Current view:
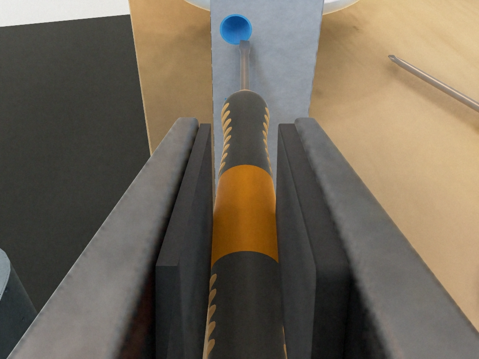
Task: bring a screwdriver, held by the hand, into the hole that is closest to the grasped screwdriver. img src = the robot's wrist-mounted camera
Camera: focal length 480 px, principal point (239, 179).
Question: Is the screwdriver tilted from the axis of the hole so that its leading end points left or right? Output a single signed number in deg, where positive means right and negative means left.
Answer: -0.5
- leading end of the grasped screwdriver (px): (244, 41)
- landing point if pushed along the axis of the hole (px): (244, 36)
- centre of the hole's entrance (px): (235, 29)
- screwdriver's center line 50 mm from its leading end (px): (245, 127)
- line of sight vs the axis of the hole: 25.6 degrees
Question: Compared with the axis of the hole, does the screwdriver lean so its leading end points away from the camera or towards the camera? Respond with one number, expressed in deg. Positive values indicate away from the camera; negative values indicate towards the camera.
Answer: +0.9
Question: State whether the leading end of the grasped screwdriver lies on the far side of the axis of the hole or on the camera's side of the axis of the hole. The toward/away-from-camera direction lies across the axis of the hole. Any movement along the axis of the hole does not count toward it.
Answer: far side
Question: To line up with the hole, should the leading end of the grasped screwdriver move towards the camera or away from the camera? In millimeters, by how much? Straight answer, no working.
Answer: towards, 2.5 mm
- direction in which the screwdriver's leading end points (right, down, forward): [0.00, -0.67, 0.74]
